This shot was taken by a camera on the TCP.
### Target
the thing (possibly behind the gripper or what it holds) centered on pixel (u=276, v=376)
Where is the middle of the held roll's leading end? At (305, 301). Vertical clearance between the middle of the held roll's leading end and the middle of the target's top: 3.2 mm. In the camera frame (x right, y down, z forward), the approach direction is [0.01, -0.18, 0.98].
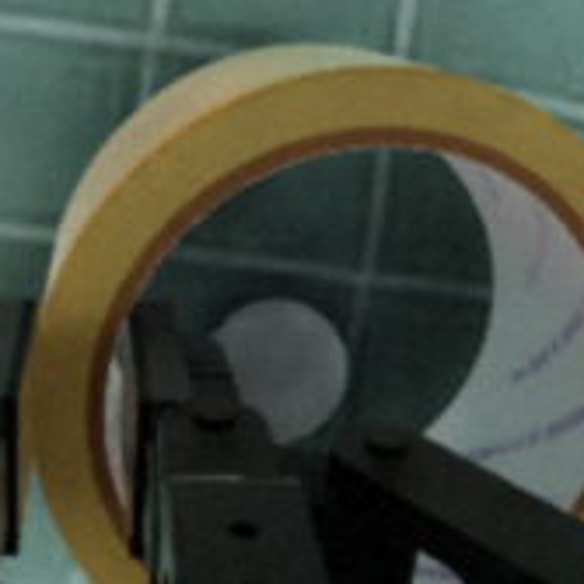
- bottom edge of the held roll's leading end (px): (289, 528)
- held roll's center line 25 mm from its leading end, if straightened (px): (335, 336)
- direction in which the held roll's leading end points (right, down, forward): [0.03, -0.24, 0.97]
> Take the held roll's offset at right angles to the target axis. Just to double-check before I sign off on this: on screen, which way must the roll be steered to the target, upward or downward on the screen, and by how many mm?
Downward, 15 mm
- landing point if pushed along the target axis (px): (302, 298)
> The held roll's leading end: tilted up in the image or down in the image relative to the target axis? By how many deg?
4° up
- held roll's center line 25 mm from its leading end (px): (332, 345)
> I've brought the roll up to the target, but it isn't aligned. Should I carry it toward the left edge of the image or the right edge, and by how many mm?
The left edge, 4 mm
